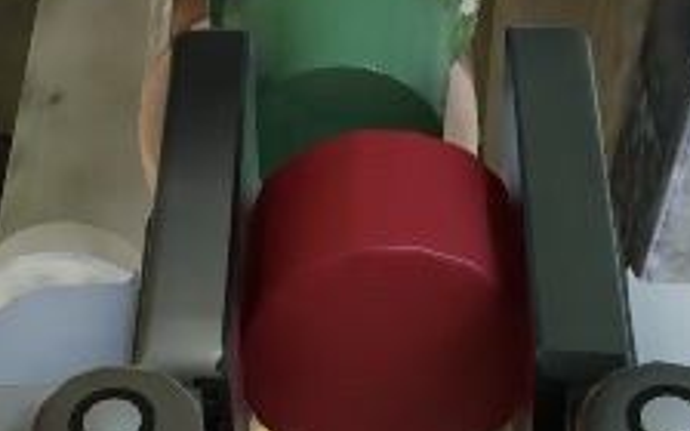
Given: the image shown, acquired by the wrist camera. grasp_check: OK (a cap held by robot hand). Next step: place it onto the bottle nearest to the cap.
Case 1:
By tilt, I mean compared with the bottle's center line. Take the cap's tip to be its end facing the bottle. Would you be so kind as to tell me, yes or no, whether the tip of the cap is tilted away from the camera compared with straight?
Yes

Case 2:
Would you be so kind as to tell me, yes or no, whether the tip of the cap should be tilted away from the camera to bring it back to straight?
No

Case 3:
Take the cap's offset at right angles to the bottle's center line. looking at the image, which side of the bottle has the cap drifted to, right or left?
right

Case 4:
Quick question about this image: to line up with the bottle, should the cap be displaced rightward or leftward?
It should be displaced leftward.
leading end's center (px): (381, 240)
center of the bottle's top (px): (341, 141)
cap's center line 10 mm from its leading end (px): (384, 324)
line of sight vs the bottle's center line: 43°
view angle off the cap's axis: 41°
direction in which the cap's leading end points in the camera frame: [0.04, -0.55, 0.84]
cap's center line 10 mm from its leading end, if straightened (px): (383, 333)
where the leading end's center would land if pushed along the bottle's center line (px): (379, 137)
